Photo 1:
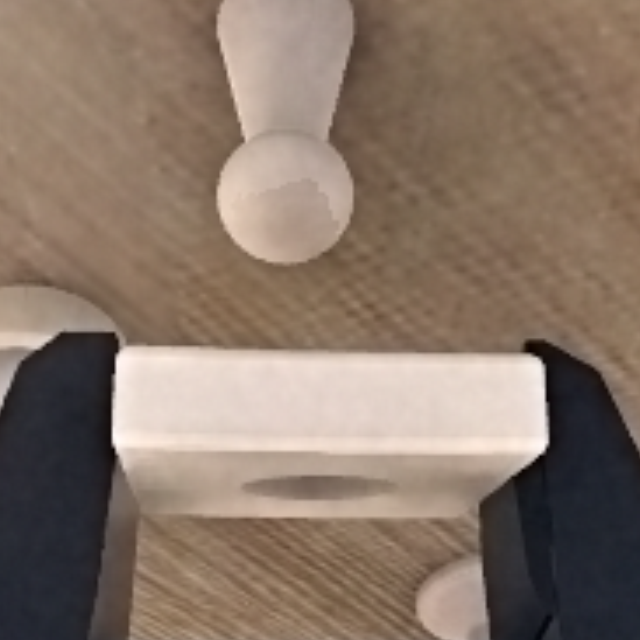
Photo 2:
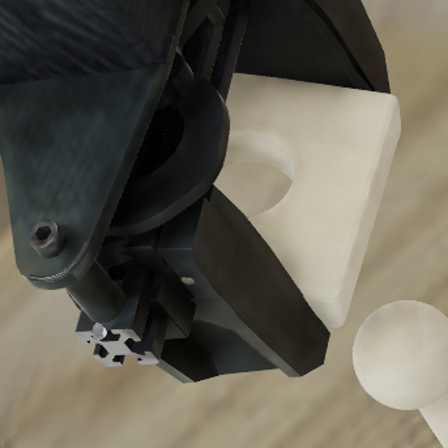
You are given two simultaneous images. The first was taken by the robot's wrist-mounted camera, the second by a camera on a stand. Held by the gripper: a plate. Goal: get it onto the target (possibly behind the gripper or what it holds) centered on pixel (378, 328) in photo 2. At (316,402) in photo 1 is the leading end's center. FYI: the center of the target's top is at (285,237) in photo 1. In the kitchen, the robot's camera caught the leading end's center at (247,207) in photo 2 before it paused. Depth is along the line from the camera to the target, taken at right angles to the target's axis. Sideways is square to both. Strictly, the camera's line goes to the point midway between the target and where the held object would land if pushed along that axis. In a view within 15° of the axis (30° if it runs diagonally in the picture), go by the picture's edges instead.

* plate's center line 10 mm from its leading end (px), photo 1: (316,487)
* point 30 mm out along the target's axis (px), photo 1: (284,392)
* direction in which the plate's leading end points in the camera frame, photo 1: [0.01, -0.91, 0.40]
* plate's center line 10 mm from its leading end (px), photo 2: (240,175)
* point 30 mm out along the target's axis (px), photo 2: (285,239)
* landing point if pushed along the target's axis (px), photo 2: (360,315)
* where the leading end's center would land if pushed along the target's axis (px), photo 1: (311,210)
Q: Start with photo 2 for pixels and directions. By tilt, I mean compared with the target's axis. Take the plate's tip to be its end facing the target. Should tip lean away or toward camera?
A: toward
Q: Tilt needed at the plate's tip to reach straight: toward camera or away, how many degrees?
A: Toward, 22°
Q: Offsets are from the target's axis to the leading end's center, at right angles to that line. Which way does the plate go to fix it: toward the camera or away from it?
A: Toward the camera, 6.1 mm.
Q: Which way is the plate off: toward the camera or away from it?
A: Away from the camera, 6.1 mm.
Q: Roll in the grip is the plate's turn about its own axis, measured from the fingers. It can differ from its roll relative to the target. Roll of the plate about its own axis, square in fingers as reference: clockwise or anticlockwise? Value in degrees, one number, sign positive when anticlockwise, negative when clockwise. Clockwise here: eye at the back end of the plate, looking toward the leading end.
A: -3
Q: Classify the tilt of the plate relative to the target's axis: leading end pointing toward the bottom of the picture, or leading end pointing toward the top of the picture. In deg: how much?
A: down, 19°
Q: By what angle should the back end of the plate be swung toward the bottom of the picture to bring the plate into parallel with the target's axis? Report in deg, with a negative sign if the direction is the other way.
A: 19
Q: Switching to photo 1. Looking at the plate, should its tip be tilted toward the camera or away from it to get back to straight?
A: away
